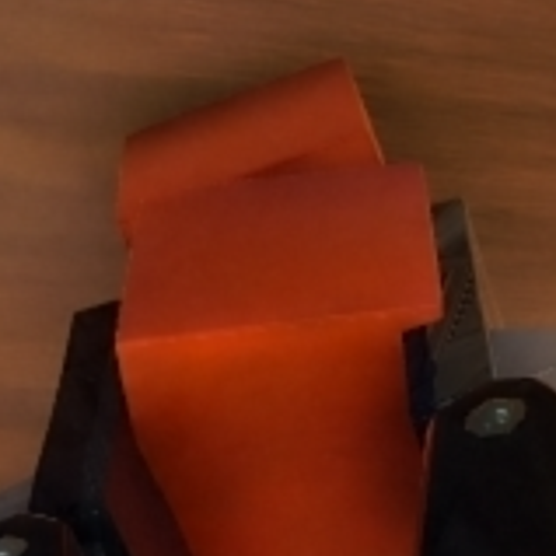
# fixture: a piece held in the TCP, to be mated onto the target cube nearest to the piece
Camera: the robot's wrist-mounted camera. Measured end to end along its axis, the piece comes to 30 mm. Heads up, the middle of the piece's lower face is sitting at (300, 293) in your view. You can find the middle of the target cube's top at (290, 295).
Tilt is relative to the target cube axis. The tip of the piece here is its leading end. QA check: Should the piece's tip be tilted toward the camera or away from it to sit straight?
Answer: The tip should be tilted 5° away from the camera.
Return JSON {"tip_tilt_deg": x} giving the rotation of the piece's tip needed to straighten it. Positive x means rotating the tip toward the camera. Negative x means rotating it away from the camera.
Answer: {"tip_tilt_deg": -5}
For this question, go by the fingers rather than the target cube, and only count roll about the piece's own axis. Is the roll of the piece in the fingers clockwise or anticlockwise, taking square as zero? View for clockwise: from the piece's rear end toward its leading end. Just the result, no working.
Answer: clockwise
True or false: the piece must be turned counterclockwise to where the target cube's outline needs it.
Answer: True
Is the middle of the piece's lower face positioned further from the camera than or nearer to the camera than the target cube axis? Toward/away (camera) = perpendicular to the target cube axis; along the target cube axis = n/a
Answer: nearer
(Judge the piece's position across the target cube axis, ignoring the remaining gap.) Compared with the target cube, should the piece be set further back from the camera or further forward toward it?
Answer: Further back
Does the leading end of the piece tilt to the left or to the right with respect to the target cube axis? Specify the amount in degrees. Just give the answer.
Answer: 5 degrees right
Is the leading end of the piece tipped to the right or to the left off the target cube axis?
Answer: right
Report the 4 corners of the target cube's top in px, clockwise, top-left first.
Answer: (111, 222), (370, 127), (456, 362), (216, 450)
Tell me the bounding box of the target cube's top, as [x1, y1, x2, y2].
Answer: [111, 127, 456, 450]
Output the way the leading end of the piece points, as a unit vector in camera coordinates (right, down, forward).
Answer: [-0.08, -0.54, 0.84]
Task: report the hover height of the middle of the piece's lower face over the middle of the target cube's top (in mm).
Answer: 2.8
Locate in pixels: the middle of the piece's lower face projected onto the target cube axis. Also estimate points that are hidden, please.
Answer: (292, 306)
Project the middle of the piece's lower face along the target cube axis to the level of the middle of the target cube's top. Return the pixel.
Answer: (298, 283)
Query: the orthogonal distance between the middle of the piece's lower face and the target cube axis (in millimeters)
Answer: 1.6
